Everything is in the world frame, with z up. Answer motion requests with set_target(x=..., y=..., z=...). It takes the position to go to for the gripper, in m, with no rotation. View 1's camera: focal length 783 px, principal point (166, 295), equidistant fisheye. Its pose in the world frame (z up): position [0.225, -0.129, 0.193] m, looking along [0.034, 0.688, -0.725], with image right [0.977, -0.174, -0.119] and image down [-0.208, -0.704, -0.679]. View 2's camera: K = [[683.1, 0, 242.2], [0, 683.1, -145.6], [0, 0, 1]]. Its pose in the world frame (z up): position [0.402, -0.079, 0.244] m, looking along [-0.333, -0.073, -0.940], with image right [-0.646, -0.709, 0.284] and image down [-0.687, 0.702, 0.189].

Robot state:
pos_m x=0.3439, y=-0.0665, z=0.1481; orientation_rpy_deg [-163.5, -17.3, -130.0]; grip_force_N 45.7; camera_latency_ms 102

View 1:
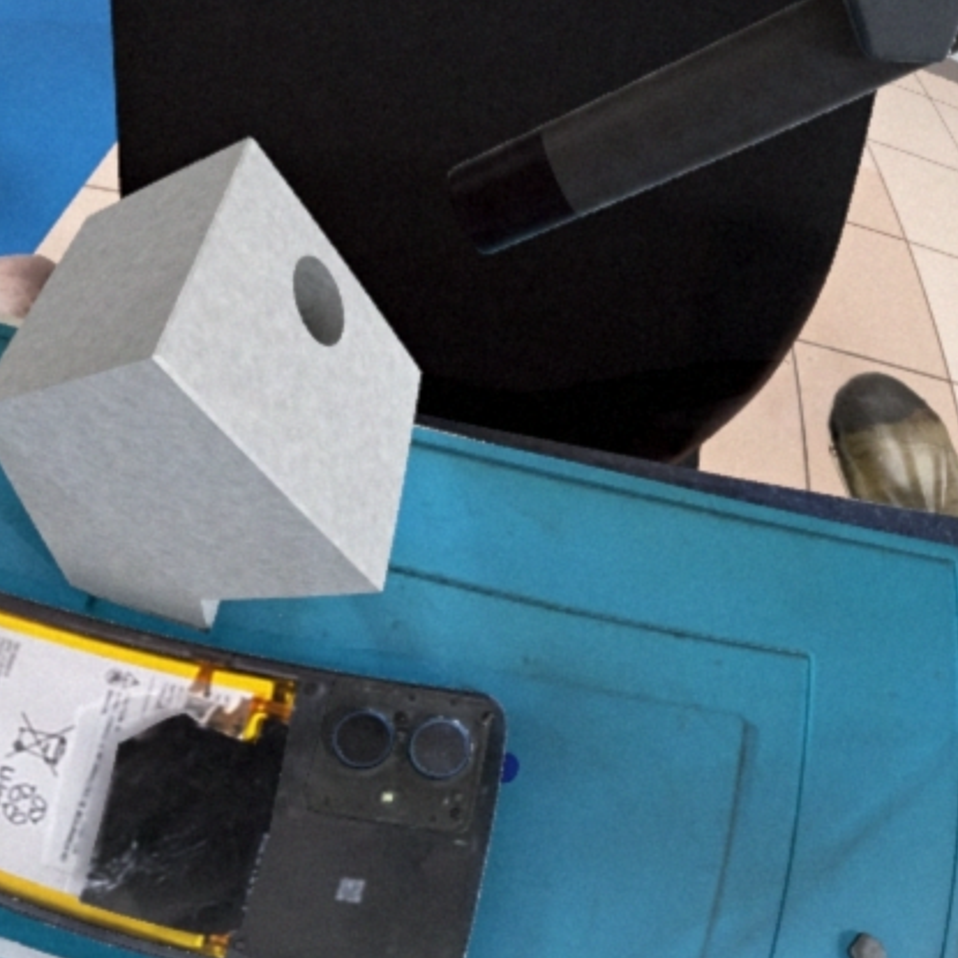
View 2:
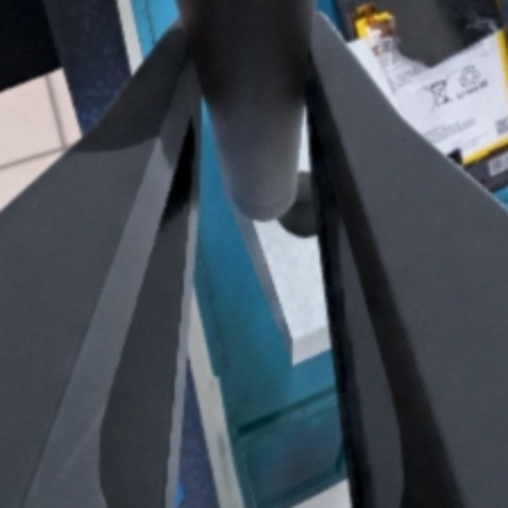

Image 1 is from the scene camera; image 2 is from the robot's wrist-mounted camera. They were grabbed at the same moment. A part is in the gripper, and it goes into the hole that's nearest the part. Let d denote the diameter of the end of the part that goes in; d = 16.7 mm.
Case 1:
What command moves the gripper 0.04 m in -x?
set_target(x=0.3039, y=-0.0665, z=0.1481)
